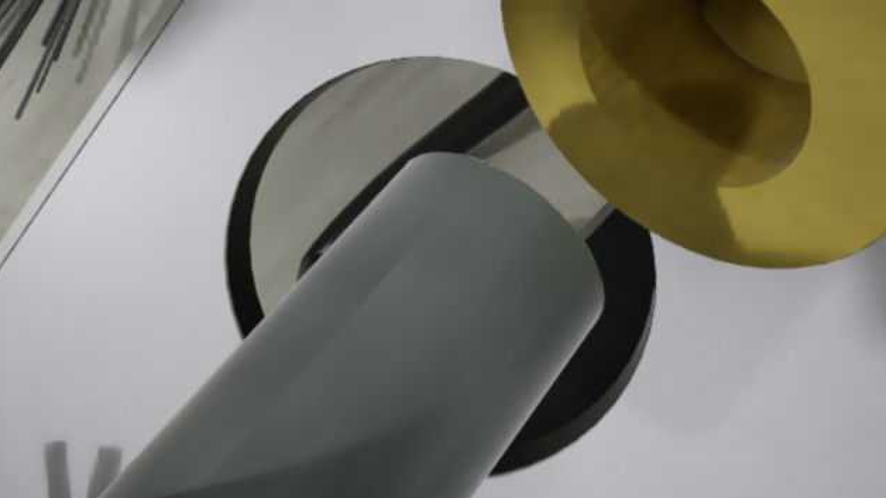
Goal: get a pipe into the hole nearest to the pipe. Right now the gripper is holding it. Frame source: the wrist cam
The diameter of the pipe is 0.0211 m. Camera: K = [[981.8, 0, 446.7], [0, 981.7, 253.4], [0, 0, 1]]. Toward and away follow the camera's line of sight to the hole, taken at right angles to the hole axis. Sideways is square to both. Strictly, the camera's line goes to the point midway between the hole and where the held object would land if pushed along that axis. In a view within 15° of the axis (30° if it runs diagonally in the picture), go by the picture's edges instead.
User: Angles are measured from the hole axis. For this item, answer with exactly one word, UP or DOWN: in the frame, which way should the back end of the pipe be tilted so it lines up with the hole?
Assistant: UP

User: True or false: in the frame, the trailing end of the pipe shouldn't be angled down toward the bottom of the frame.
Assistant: True

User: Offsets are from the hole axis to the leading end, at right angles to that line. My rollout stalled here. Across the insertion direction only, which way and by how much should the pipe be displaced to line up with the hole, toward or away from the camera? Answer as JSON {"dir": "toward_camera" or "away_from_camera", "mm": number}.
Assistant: {"dir": "toward_camera", "mm": 12.4}

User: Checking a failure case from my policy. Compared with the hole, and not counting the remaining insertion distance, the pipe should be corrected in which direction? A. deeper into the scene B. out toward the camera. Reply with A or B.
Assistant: B
